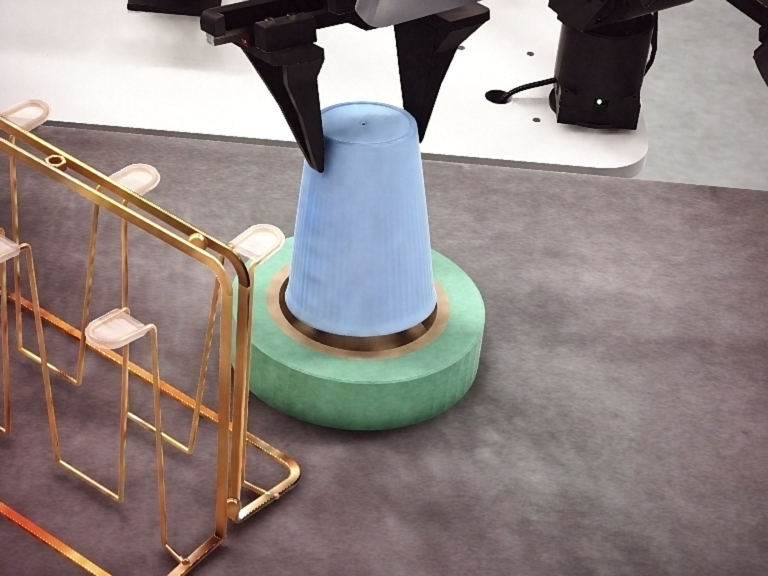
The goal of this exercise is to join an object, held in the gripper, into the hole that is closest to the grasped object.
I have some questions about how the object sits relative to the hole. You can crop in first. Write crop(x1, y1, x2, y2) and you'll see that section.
crop(160, 90, 570, 500)
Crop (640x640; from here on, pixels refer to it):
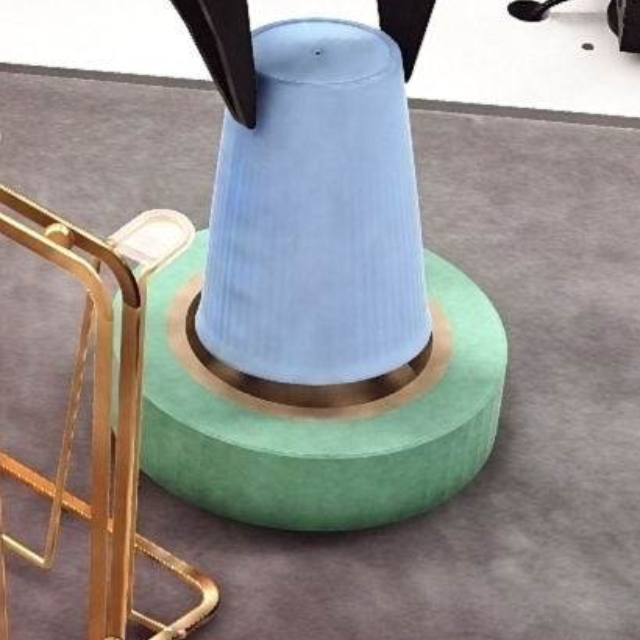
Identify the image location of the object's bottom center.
(313, 324)
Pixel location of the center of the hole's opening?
(309, 330)
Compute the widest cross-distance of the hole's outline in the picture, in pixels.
248
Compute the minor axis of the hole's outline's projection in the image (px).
148
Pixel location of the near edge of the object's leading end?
(306, 385)
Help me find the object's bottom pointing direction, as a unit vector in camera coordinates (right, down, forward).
[-0.02, 0.87, 0.50]
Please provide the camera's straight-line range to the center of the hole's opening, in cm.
109.6 cm
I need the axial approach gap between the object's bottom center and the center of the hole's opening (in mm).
5.9
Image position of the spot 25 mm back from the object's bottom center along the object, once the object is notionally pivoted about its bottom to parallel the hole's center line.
(319, 267)
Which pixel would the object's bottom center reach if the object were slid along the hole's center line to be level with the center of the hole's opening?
(312, 337)
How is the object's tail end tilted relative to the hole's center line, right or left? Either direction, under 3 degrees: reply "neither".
Left
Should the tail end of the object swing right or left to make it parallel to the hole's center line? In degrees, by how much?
4 degrees right
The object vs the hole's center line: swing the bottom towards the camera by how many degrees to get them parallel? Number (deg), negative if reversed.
-6
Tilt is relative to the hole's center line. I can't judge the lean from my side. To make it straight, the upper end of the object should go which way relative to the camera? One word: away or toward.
toward
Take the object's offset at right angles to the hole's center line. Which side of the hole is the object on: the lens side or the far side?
the lens side
